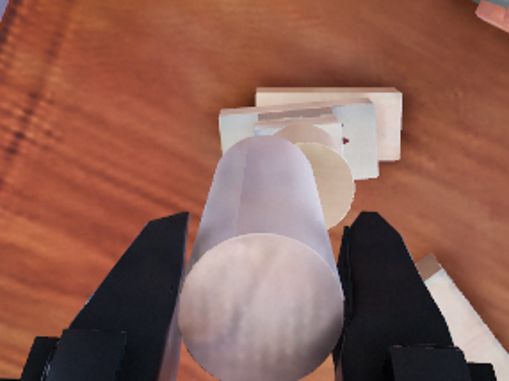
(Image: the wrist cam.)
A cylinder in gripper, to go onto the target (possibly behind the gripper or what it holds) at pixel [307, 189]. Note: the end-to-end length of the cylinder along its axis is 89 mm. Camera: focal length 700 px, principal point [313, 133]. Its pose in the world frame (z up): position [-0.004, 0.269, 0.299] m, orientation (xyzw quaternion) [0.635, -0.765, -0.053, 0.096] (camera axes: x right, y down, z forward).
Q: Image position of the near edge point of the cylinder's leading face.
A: [256, 134]

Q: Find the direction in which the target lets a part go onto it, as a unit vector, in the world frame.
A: [0.00, 0.00, -1.00]

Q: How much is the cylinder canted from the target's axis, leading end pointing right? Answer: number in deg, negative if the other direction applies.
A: 0.9

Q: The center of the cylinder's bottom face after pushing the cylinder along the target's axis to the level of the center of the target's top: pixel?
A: [264, 179]

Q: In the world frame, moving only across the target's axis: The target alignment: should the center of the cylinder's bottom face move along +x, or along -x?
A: -x

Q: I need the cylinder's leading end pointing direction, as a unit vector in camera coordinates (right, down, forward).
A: [-0.06, -0.19, 0.98]

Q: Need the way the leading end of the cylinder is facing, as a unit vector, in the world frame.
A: [-0.02, -0.01, -1.00]

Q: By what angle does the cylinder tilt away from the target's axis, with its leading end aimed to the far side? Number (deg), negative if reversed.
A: 0.8

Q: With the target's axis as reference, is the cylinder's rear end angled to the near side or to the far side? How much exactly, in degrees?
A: near side, 0.8 degrees

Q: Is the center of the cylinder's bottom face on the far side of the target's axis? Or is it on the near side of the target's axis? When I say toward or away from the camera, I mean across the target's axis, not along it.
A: near side

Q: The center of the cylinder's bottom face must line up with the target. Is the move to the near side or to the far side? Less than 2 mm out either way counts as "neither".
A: far side

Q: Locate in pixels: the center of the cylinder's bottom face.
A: [264, 183]

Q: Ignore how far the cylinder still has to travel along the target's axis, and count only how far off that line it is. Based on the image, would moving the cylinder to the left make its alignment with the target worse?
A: Yes

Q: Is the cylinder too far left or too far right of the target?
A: left

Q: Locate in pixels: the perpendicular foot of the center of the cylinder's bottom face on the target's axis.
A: [308, 192]

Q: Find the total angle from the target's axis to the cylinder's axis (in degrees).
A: 1.2 degrees
